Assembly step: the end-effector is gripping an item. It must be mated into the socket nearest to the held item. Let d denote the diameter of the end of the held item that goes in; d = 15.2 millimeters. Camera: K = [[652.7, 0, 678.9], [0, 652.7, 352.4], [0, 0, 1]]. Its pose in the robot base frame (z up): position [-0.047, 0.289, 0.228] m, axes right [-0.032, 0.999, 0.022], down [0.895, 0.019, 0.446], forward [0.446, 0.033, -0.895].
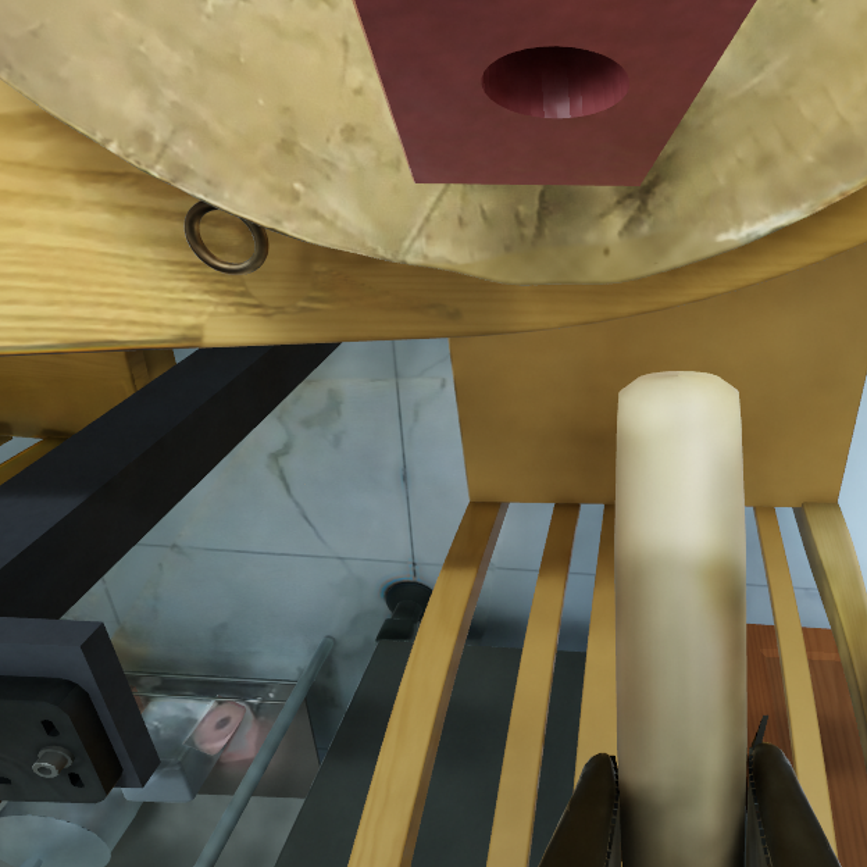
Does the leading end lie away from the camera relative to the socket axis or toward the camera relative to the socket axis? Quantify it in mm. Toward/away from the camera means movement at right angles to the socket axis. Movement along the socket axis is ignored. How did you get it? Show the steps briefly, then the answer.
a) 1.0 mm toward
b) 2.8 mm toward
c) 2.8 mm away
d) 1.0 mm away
Leading end at (678, 375), socket at (557, 86)
Gap along the axis ≈ 34.6 mm
Pushed straight in, it lands at (653, 77)
Its miss has a component of 4.2 px toward the camera
Scale that way ≈ 4.28 px/mm
Offset = 4.2 / 4.28 = 1.0 mm
Final answer: a

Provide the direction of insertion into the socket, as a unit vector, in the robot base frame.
[-0.85, -0.10, -0.51]

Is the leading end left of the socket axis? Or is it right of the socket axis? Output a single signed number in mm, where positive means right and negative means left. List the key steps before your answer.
Leading end at (678, 375), socket at (557, 86)
Gap along the axis ≈ 34.6 mm
Pushed straight in, it lands at (653, 77)
Its miss has a component of 96.9 px right
Scale that way ≈ 8.67 px/mm
Offset = 96.9 / 8.67 = 11.2 mm
Final answer: +11.2

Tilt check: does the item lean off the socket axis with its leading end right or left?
right

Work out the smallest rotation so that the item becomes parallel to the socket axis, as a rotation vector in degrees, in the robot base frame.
[-1, -14, 4]

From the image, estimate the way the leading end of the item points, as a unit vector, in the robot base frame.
[-0.96, -0.03, -0.29]

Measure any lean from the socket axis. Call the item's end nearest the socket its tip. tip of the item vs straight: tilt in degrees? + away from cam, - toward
-14°

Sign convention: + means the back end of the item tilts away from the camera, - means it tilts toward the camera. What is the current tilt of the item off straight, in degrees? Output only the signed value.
+14

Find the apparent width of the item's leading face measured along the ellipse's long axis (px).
111 px

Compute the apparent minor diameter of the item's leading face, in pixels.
23 px

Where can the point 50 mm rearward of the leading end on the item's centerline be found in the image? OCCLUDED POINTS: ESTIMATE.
(681, 768)

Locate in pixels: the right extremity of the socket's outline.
(630, 83)

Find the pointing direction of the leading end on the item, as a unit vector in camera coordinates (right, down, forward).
[-0.01, -0.99, -0.17]

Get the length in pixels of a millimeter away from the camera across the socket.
4.3

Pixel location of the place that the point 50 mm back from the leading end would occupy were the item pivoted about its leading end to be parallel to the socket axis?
(718, 845)

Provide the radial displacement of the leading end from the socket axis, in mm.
11.2 mm
